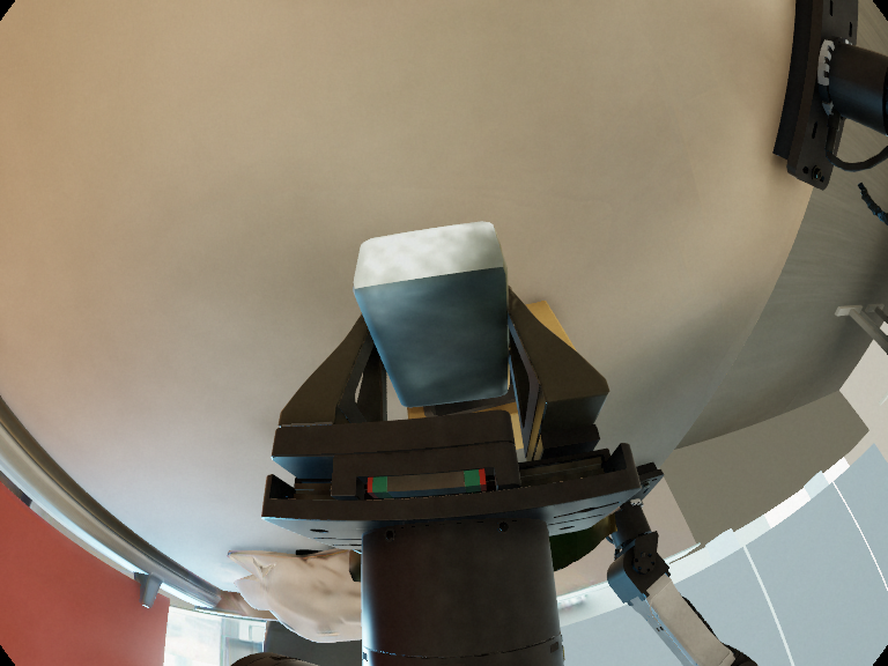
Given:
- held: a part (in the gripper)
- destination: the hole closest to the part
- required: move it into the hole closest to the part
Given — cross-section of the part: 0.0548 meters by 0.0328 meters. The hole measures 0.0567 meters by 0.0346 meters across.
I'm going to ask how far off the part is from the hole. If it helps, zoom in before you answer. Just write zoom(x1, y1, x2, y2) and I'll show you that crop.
zoom(260, 160, 630, 530)
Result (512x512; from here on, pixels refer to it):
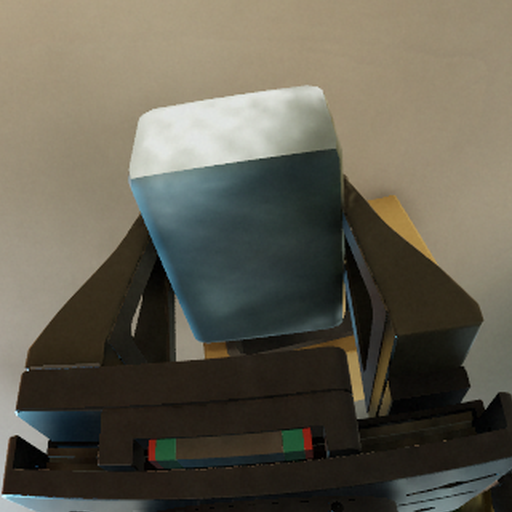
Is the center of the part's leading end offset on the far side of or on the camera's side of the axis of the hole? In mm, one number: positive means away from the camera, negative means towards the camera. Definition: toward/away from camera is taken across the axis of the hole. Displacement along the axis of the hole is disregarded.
-9
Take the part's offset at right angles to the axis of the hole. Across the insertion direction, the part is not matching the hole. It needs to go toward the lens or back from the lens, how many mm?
Back from the lens, 9 mm.
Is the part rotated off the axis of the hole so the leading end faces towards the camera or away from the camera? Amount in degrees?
8° away
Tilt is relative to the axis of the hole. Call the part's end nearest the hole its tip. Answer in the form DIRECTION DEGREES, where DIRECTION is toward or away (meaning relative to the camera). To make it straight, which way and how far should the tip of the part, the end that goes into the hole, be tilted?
toward 8
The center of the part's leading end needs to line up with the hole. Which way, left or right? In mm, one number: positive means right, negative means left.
+12
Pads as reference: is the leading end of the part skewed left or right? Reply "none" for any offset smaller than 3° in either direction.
none
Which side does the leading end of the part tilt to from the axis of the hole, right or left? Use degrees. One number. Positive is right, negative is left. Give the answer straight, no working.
-1
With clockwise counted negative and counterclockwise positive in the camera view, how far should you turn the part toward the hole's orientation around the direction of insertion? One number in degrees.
+7°
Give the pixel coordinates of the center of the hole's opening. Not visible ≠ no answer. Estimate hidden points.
x=300, y=309
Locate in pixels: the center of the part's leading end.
x=267, y=303
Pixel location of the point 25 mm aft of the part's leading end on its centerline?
x=258, y=261
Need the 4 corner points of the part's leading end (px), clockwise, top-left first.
x=199, y=280, x=330, y=263, x=342, y=328, x=198, y=346
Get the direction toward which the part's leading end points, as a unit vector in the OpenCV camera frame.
[0.14, 0.66, 0.74]
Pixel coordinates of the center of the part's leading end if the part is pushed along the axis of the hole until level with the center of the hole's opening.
x=273, y=332
